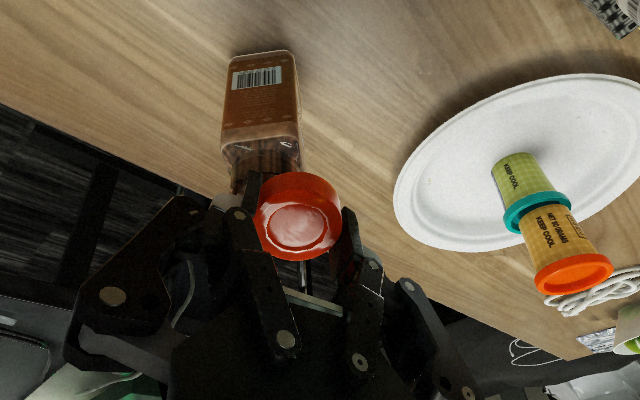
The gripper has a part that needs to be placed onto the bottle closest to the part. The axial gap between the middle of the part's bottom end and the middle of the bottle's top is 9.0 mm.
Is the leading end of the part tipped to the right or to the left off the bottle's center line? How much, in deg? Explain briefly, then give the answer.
Leading end at [296, 208]
10 mm back along its center line: [296, 220]
If it were straight, that would be at [297, 224]
The difference has a component of 0.5 px to the left
At about 2.03 px/mm, that's 0.5 / 2.03 = 0.2 mm
Its back end leans asin(0.2 / 10) = 1° that way, so its leading end points to the right
Answer: right, 1 degree
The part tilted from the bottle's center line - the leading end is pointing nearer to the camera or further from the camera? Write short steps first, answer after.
If it were straight, the part would be seen about 53° from end-on
It's seen about 36° from end-on
Its back end leans 53 - 36 = 17° nearer to the camera, so its leading end points further from the camera
Answer: further
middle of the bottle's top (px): [265, 195]
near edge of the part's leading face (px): [297, 171]
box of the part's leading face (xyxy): [252, 171, 339, 241]
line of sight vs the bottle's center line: 51 degrees
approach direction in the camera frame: [-0.07, -0.78, 0.62]
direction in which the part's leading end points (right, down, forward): [-0.06, -0.57, 0.82]
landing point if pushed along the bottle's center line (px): [295, 194]
